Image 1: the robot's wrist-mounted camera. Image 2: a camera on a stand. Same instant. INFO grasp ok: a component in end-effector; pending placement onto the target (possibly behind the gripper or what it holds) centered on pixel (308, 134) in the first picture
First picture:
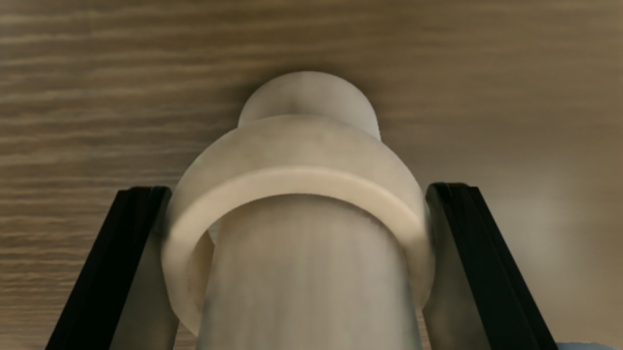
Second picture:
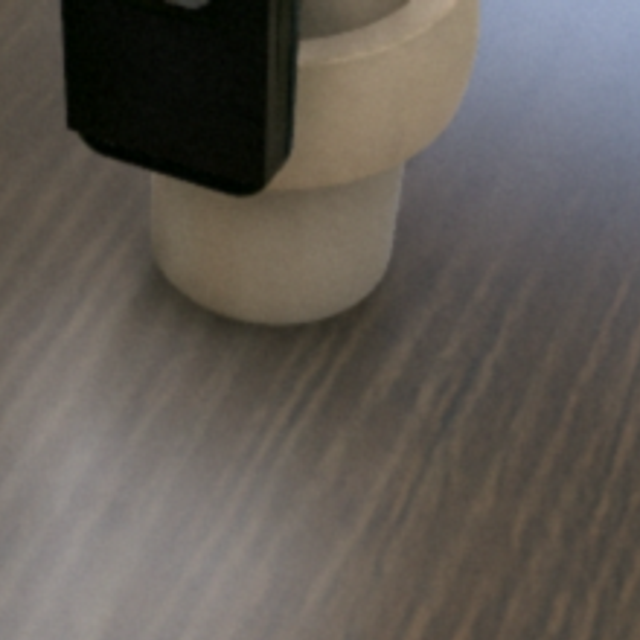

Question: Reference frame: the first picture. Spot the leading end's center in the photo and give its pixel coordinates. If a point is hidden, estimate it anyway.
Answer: (298, 218)
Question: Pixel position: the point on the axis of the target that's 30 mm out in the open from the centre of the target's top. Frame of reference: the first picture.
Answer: (308, 235)
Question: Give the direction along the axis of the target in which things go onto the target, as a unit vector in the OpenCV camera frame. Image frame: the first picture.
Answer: [-0.01, -0.62, 0.78]
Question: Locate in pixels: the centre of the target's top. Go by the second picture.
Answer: (271, 236)
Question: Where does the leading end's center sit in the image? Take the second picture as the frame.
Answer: (282, 79)
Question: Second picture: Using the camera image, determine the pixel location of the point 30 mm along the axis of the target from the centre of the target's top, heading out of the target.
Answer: (288, 35)
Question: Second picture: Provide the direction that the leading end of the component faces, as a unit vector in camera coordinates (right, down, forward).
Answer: [0.00, 0.69, 0.72]
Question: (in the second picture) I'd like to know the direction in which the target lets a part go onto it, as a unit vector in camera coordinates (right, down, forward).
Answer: [-0.09, 0.65, 0.75]
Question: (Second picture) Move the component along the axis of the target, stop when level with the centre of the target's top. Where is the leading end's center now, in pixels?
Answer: (268, 246)
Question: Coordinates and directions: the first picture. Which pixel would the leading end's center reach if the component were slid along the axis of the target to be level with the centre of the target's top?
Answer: (300, 135)
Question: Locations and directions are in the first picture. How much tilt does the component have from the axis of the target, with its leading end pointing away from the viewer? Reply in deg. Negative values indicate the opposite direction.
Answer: 6
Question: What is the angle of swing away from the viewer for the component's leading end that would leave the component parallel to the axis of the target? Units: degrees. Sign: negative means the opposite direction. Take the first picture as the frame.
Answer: -6
